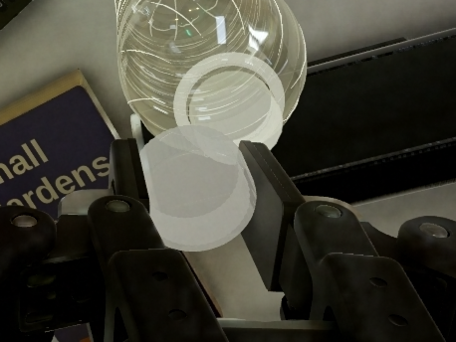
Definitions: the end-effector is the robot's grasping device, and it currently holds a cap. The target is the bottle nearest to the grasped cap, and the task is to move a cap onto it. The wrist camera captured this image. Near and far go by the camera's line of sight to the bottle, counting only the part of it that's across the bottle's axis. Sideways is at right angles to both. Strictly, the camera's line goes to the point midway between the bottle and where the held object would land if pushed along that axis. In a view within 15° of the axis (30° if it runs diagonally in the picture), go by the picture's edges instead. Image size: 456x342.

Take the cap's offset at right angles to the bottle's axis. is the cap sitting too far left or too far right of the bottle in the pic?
too far left

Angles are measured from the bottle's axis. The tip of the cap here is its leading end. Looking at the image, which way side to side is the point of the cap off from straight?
Left

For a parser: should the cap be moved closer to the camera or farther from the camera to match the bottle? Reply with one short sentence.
It should be moved closer to the camera.

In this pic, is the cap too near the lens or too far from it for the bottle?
Too far

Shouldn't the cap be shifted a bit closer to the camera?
Yes
